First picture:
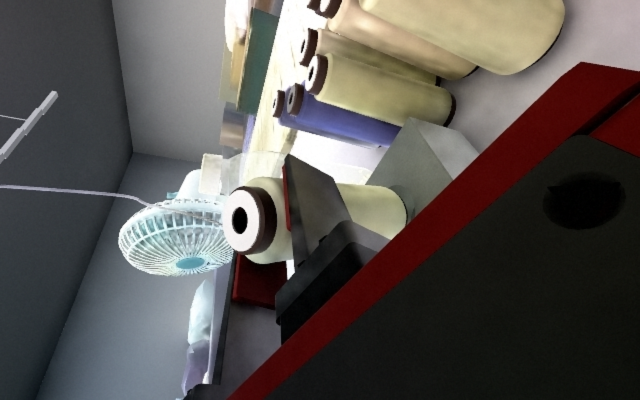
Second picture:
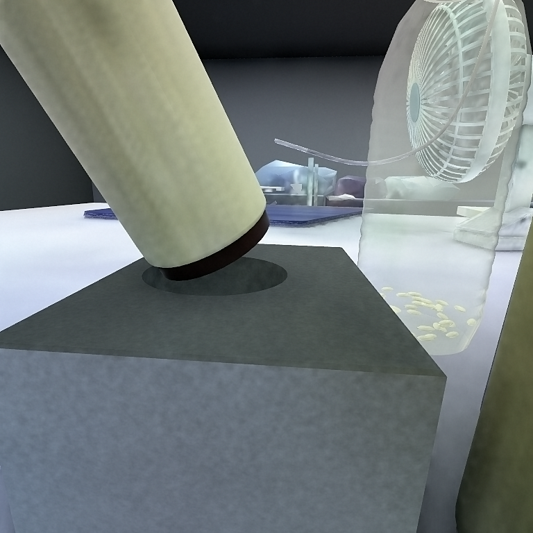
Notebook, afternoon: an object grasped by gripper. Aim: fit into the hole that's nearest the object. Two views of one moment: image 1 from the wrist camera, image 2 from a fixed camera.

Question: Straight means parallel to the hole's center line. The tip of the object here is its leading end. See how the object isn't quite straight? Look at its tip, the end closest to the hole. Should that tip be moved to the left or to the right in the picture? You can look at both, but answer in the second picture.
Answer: Left
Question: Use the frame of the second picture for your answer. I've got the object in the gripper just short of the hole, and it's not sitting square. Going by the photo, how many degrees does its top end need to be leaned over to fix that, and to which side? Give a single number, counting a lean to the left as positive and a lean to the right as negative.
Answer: -26°
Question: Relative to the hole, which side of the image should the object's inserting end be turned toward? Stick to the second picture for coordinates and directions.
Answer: Left
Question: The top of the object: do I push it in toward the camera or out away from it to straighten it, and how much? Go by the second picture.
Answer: Out away from the camera, 13 degrees
